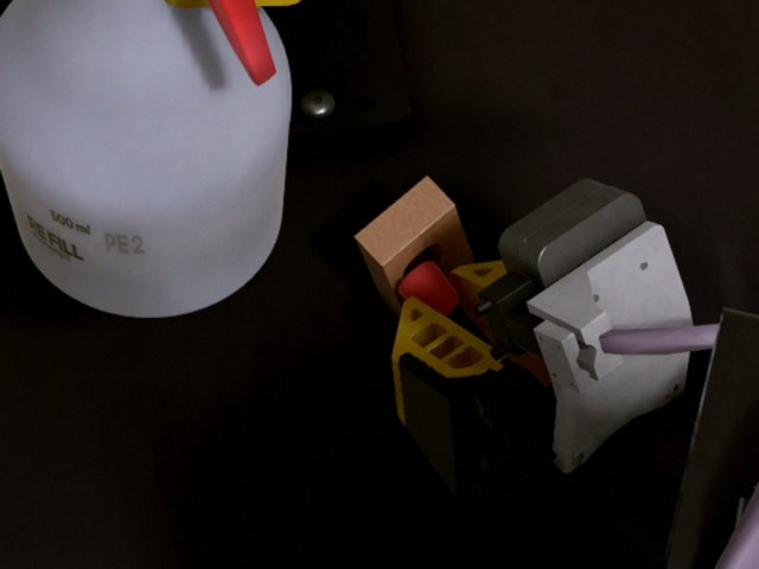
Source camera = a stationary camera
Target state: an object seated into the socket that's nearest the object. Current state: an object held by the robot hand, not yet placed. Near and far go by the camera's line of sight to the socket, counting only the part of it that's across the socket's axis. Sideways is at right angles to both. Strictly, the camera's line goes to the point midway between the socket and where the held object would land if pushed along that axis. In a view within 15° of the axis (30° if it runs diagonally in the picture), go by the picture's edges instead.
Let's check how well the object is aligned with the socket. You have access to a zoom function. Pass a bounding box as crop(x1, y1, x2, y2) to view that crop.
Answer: crop(350, 190, 490, 330)
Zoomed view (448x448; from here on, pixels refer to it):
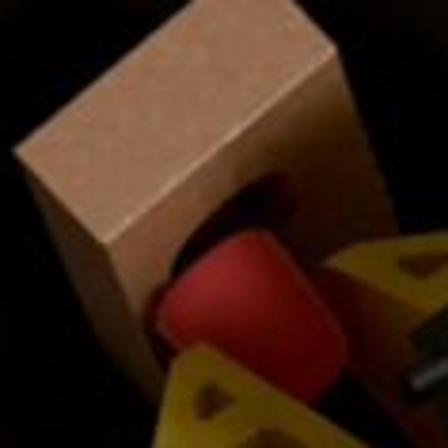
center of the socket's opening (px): (234, 235)
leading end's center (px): (211, 278)
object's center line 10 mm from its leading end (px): (268, 343)
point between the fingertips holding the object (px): (256, 335)
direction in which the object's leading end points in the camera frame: [-0.62, -0.71, 0.34]
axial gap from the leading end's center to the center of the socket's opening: 0.003 m
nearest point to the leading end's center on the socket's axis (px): (254, 256)
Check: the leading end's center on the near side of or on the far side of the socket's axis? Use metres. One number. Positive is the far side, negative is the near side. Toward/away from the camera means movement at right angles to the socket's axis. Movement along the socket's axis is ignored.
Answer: -0.004
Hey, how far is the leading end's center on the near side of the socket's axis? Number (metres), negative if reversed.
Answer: 0.004
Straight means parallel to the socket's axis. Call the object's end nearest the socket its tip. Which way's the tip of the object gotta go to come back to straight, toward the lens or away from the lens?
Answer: Away
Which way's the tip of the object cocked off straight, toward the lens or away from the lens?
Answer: Toward
